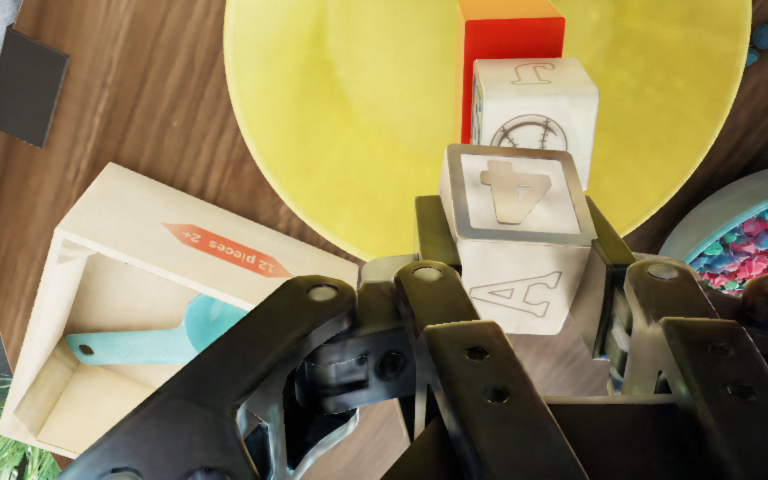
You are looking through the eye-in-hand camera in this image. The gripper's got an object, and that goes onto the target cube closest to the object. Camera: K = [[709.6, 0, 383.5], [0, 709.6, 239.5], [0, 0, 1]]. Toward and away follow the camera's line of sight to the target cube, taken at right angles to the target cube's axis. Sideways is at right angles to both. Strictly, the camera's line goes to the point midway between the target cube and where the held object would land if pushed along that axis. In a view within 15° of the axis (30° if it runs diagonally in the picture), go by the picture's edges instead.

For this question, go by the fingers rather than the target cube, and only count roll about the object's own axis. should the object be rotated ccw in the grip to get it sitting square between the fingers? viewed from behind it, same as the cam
yes

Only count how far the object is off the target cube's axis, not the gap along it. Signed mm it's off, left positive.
13.6 mm

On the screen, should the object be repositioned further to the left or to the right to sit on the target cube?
It should be repositioned further to the right.

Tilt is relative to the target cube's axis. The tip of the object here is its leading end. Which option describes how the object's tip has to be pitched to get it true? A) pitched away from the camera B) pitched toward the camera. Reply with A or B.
A

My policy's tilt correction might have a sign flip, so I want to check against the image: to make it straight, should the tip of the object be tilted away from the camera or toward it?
The tip should be tilted away from the camera.

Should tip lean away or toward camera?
away

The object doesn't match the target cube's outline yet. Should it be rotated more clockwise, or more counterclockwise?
It should be rotated more counterclockwise.

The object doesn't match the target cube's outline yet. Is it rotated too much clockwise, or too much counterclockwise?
It's rotated too much clockwise.
